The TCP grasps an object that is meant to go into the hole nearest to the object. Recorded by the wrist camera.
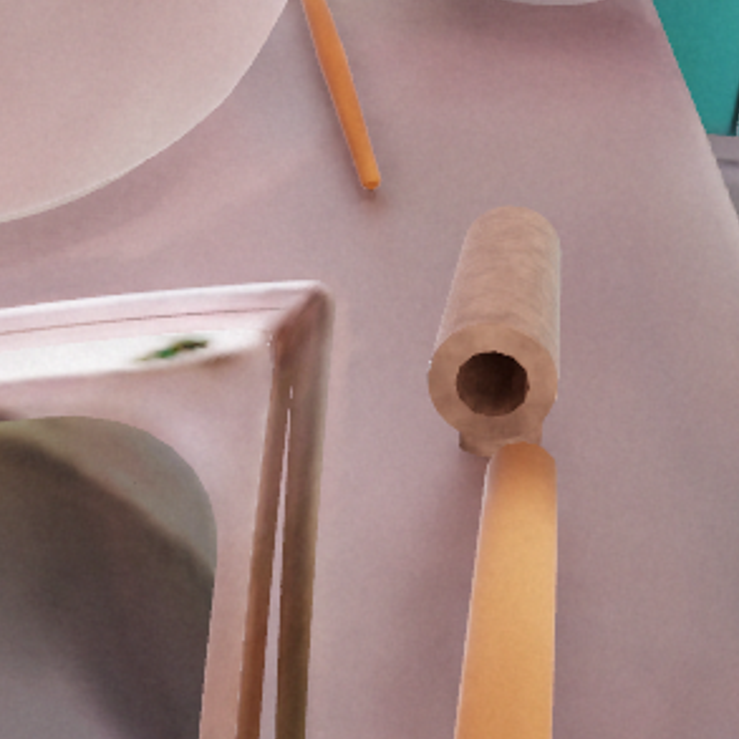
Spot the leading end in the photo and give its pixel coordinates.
(522, 466)

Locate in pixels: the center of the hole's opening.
(492, 384)

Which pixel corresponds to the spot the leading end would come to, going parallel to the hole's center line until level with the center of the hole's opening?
(526, 421)

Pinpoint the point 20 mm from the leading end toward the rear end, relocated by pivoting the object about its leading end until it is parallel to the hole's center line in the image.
(513, 580)

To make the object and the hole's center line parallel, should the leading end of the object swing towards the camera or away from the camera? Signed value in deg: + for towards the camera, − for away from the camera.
-1

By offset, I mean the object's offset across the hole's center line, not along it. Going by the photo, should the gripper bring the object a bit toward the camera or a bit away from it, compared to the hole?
A bit toward the camera, 4 mm.

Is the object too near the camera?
No
